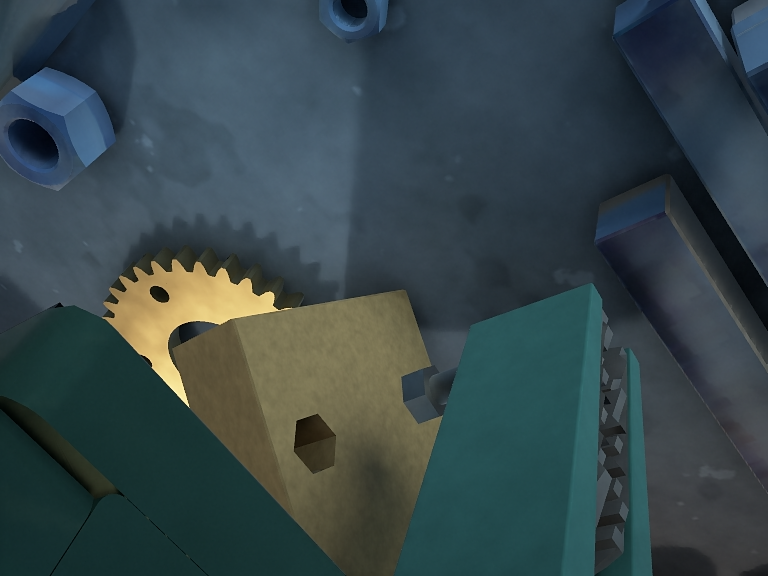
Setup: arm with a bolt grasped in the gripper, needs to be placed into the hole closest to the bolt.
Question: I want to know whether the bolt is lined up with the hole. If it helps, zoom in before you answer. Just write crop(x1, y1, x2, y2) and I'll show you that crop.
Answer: crop(220, 326, 470, 576)
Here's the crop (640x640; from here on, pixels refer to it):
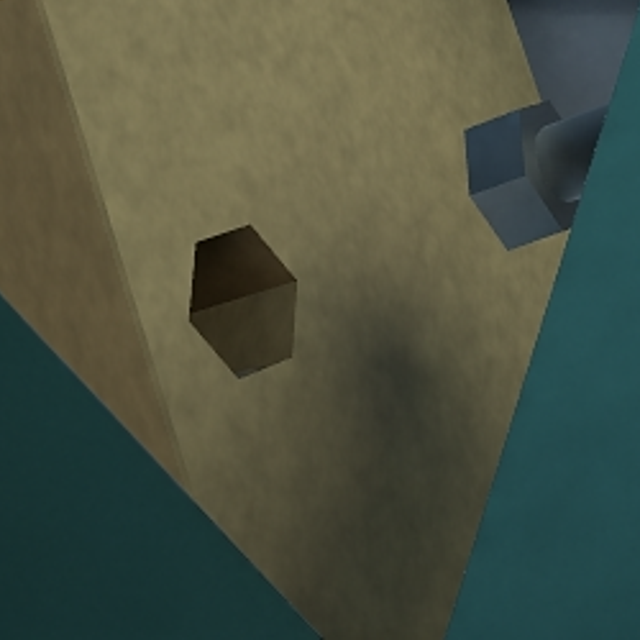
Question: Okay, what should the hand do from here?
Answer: Tilt the bolt's back end 11° toward the camera, pivoting on its leading end. Move the bolt 2.7 mm down in the image and 3.4 mm toward the camera. Then guide it straight in.
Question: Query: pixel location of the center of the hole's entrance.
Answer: x=244, y=300
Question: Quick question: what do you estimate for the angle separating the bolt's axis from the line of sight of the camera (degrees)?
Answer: 63°
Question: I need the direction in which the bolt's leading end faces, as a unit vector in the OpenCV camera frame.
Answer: [-0.82, 0.37, 0.44]
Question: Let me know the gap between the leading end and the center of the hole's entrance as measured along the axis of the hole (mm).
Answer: 27.4 mm
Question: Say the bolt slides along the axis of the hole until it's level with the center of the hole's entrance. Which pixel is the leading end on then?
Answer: x=263, y=260
